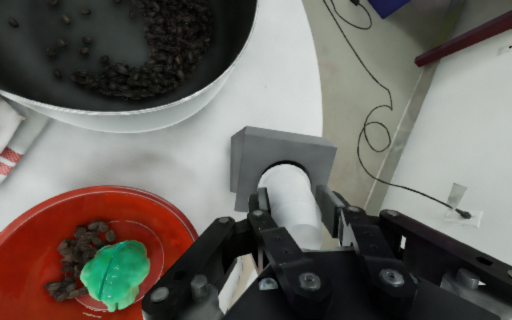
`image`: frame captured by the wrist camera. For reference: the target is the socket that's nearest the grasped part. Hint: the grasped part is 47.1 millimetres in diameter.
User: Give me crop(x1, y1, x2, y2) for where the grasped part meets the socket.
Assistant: crop(230, 140, 360, 270)
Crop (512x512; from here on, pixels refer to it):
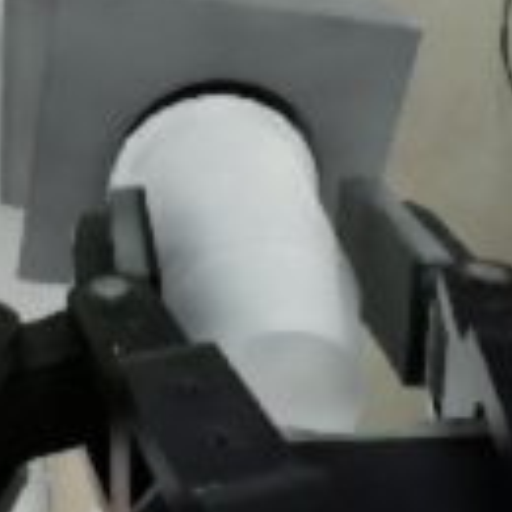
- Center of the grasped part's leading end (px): [212, 190]
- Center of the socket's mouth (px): [217, 178]
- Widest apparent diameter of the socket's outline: 210 px
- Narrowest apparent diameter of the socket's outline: 188 px
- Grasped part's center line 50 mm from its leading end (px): [256, 324]
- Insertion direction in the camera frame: [0.00, -0.32, 0.95]
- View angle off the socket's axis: 26 degrees
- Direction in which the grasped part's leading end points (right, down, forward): [-0.04, -0.36, 0.93]
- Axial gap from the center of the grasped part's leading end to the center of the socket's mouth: 2.6 mm
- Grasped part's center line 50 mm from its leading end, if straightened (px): [245, 315]
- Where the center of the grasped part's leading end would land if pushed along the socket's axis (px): [210, 185]
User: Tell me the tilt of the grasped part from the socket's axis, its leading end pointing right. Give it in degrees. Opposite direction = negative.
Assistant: -1
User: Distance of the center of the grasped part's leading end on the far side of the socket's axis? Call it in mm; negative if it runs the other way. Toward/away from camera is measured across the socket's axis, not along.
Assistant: +1.2
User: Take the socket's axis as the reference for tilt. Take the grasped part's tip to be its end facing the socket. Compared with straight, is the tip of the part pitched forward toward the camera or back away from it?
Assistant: The tip is pitched forward toward the camera.
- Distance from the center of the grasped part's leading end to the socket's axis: 2.4 mm
